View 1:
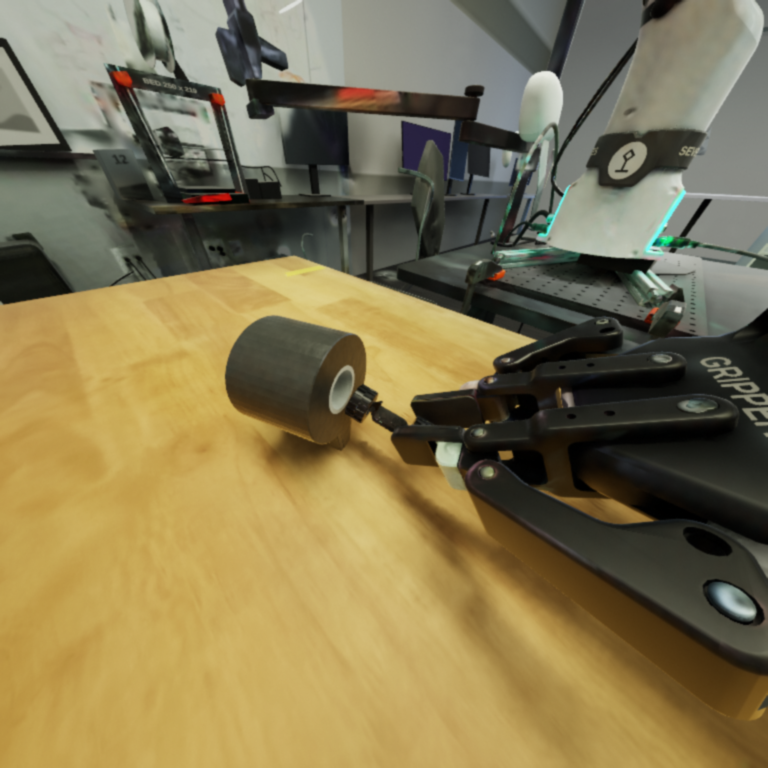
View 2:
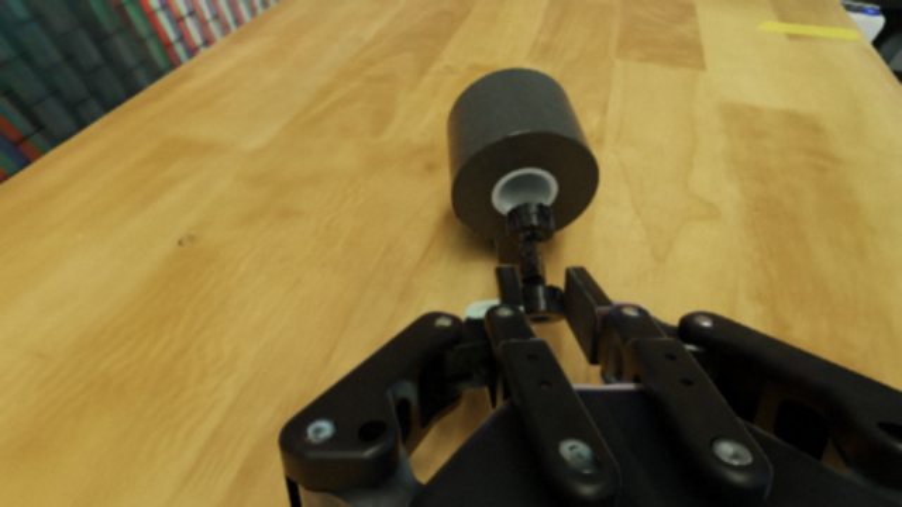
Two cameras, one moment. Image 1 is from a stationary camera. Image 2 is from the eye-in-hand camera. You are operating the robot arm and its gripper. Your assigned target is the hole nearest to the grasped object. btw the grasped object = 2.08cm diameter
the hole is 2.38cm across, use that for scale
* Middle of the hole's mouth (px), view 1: (342, 389)
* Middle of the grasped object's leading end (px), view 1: (353, 398)
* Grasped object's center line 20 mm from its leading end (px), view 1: (382, 415)
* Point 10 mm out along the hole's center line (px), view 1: (358, 394)
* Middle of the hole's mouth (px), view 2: (524, 194)
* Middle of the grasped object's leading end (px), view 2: (529, 213)
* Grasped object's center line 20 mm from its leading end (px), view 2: (533, 254)
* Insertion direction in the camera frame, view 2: [-0.05, -0.76, 0.64]
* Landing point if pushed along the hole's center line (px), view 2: (526, 204)
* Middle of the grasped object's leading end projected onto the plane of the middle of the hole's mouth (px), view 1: (344, 395)
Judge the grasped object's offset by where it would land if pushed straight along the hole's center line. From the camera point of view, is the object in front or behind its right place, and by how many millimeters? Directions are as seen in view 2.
Behind, 6.6 mm
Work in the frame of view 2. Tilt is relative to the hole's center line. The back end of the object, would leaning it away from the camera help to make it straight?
No
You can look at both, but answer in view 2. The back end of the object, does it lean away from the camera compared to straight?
Yes
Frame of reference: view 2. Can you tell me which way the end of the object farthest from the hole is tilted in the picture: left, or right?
Left
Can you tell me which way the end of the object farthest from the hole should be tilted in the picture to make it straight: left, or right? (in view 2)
Right
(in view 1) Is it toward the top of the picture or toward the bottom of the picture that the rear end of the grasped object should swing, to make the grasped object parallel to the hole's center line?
Up
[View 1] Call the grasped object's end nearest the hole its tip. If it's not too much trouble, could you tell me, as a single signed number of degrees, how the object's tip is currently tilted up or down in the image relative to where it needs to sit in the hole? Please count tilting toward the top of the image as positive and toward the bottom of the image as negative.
+12.2°
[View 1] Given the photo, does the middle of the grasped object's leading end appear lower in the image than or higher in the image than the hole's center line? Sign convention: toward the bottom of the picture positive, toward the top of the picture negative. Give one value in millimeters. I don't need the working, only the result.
3.0
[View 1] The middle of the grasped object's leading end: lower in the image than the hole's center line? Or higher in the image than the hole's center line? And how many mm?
3.0 mm lower
